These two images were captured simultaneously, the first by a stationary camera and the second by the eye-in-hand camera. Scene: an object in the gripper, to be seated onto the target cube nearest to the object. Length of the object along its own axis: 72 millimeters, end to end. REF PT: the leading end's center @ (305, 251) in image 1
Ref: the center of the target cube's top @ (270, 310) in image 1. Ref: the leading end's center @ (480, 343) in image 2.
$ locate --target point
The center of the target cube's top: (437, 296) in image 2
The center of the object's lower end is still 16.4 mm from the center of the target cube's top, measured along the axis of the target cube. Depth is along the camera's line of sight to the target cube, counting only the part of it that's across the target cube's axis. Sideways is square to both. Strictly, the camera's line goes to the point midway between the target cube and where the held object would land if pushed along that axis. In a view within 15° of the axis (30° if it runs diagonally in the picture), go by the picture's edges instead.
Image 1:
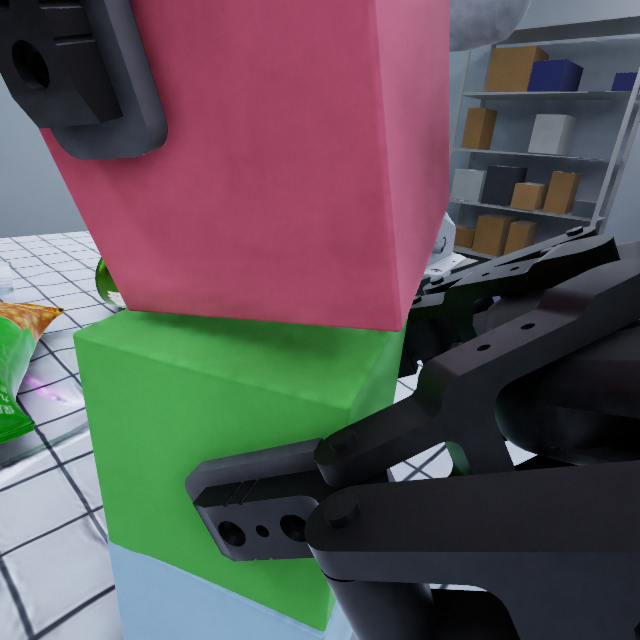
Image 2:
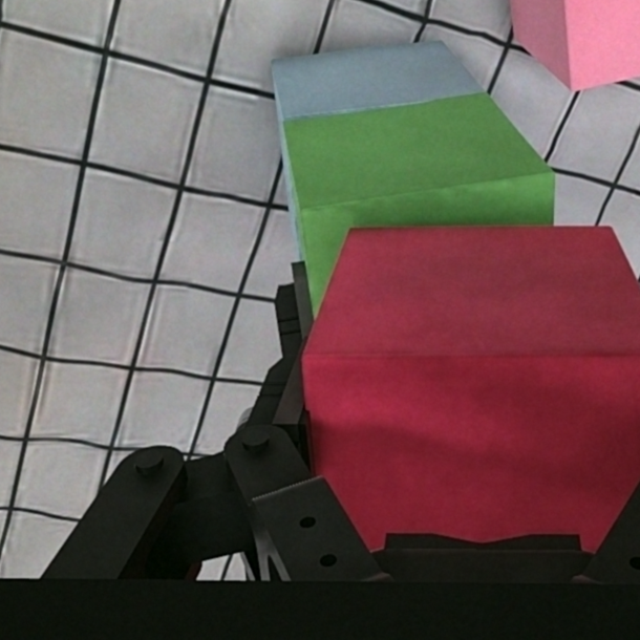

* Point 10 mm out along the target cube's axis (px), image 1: (270, 276)
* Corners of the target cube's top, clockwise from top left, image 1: (67, 331), (231, 263), (412, 295), (350, 407)
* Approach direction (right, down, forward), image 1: [-0.07, 0.92, 0.39]
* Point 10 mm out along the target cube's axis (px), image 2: (445, 315)
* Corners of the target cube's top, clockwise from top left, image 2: (299, 209), (557, 171), (553, 369), (327, 411)
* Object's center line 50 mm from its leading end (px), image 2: (481, 446)
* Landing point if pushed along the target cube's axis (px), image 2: (465, 311)
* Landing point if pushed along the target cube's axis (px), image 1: (302, 305)
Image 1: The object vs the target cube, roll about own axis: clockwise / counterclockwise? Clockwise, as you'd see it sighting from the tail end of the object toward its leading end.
Clockwise
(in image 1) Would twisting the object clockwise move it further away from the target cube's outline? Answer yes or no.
Yes
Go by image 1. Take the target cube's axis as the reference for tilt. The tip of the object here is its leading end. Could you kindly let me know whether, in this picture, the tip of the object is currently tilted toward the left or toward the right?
The tip is tilted toward the right.
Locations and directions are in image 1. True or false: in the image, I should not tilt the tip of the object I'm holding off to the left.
False
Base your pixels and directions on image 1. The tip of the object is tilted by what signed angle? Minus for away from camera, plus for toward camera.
-10.1°
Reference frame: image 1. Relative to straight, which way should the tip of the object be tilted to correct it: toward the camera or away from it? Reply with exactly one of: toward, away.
toward
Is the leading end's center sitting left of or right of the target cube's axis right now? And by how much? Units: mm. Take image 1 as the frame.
Right, 9 mm
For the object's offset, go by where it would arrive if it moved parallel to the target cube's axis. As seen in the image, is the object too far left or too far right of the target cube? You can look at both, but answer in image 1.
Too far right
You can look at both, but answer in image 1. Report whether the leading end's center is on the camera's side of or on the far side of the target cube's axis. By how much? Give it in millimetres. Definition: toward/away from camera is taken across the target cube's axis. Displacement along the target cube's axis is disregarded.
Far side, 5 mm
